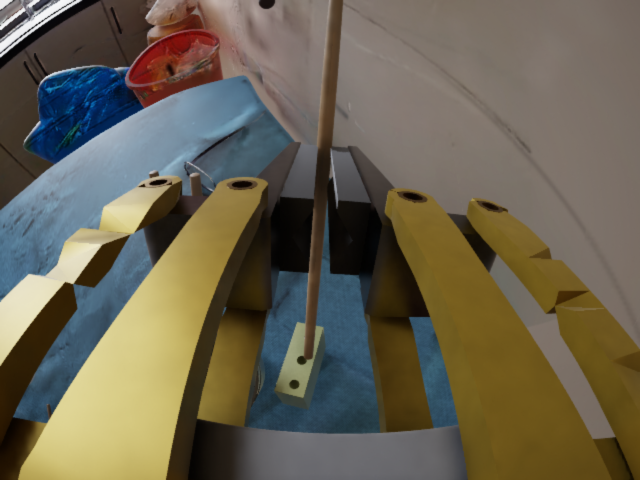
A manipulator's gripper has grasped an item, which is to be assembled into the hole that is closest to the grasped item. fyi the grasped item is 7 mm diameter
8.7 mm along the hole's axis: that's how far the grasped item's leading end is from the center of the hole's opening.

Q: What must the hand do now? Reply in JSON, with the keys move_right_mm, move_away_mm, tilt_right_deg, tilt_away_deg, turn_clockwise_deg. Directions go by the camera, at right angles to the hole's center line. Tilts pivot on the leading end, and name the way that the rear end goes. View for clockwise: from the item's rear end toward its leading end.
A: {"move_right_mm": -5.4, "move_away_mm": 2.0, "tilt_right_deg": -10, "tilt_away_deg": -10, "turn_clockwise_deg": 0}
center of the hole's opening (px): [301, 360]
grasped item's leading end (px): [308, 356]
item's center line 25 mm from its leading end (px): [309, 335]
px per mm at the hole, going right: 1.3
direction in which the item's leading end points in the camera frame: [-0.07, 0.84, 0.53]
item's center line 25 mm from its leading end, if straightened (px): [304, 341]
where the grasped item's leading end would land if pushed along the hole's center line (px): [309, 360]
